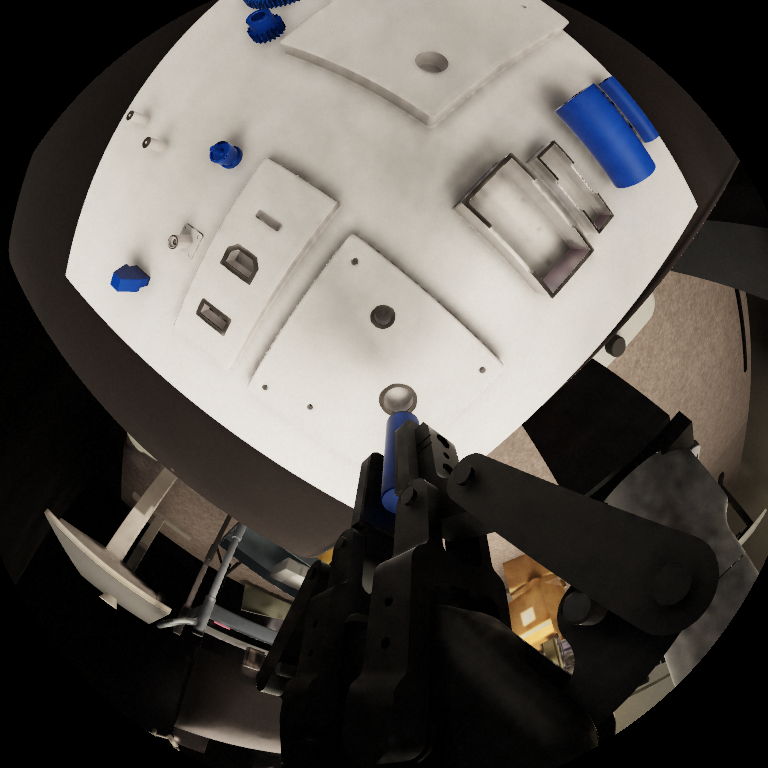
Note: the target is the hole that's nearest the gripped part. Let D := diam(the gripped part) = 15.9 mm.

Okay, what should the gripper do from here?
Move the gripped part 2 mm left and 2 mm to the far side. Then guide it straight in.
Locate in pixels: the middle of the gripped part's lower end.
(402, 424)
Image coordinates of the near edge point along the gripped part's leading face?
(402, 410)
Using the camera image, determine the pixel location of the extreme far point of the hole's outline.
(399, 413)
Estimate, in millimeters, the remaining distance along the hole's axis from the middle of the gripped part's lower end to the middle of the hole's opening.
28 mm
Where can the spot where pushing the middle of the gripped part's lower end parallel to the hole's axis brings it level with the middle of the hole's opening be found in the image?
(401, 397)
